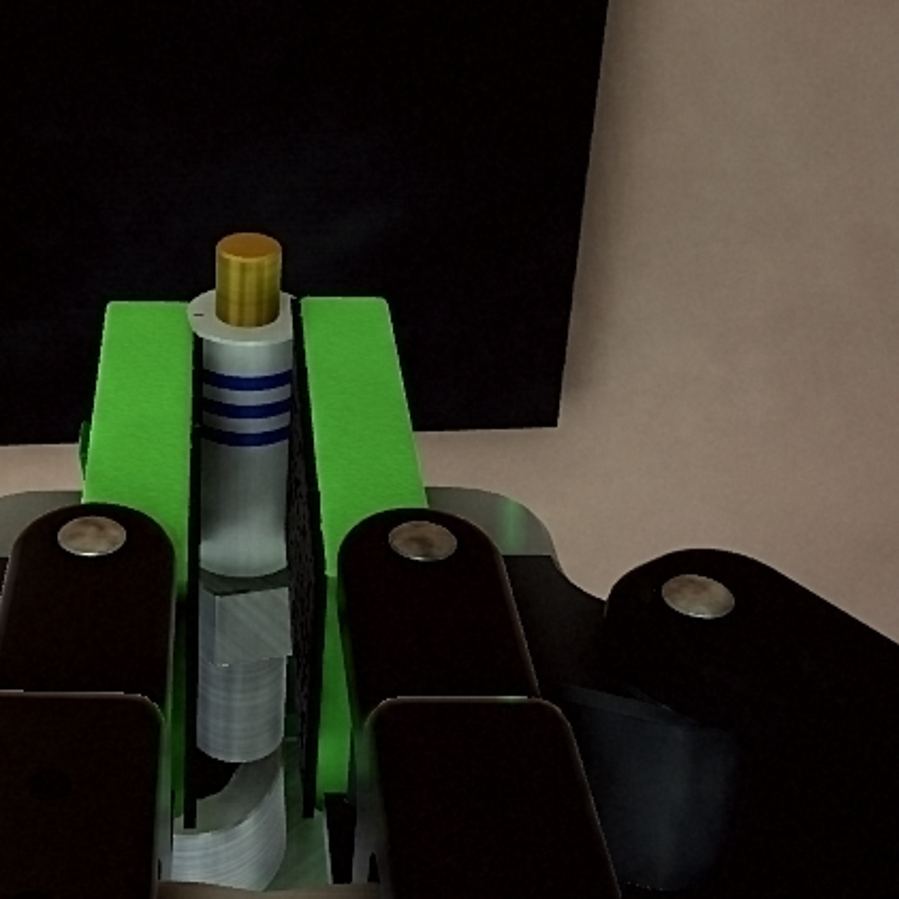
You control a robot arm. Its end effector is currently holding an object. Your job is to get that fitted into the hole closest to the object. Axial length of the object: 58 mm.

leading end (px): (237, 733)
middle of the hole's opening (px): (190, 755)
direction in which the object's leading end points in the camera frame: [-0.02, 0.88, 0.48]
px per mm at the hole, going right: 9.1
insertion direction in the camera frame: [0.05, 0.73, 0.69]
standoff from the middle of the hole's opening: 4.4 mm
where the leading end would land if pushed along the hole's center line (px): (239, 756)
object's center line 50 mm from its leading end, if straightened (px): (209, 406)

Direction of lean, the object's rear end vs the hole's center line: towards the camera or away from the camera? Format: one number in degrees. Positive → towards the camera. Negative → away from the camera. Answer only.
-14

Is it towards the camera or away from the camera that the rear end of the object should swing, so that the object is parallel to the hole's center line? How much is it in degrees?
towards, 14°

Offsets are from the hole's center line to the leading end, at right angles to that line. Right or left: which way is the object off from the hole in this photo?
It's off to the right.

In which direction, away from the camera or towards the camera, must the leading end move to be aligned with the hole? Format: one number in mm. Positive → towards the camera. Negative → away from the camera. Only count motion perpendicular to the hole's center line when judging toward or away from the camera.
-0.7

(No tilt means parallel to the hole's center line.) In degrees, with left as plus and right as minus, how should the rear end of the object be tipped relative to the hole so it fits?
+5°

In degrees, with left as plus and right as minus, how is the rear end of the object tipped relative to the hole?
-5°
